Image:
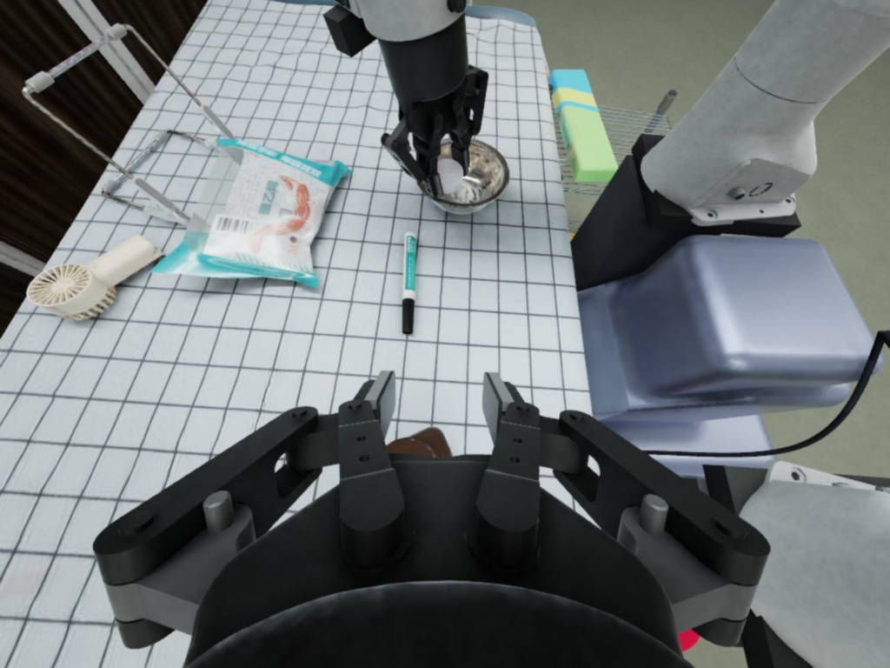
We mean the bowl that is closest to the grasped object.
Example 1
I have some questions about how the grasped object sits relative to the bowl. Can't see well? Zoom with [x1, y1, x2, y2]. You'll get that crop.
[330, 80, 570, 320]
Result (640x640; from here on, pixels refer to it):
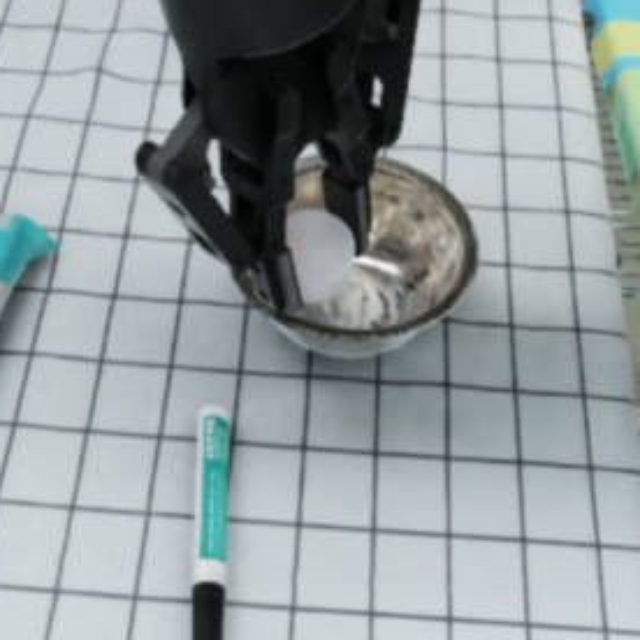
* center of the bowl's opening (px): (352, 242)
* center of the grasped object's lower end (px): (311, 266)
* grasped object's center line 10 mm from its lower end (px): (312, 252)
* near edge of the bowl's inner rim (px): (347, 330)
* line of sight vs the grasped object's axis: 36 deg
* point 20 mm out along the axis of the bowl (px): (356, 207)
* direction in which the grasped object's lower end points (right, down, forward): [-0.02, 0.16, 0.99]
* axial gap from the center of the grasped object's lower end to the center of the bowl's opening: 10 mm
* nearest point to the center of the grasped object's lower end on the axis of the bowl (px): (354, 225)
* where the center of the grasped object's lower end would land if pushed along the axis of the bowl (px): (310, 282)
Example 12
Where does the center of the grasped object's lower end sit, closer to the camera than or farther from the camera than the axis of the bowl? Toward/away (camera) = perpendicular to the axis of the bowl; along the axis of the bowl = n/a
closer
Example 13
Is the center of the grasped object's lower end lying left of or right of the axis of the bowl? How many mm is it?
left, 20 mm
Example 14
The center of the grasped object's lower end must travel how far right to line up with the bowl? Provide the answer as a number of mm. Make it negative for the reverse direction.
20
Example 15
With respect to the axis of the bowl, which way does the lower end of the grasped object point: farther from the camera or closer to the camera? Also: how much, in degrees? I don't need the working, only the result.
farther, 12 deg
